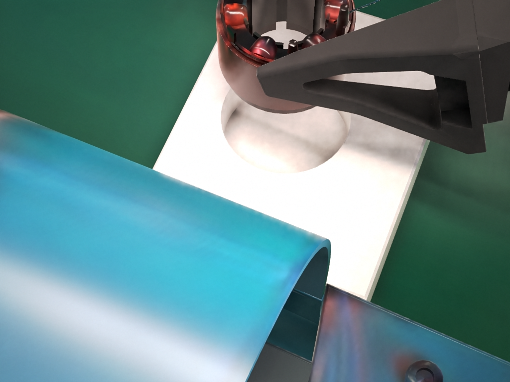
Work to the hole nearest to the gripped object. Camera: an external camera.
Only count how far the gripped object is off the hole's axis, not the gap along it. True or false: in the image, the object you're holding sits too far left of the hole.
True
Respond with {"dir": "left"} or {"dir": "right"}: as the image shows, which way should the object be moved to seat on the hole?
{"dir": "right"}
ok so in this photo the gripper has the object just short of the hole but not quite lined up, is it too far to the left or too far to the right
too far to the left
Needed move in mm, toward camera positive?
13.2 mm
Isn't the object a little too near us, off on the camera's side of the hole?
No
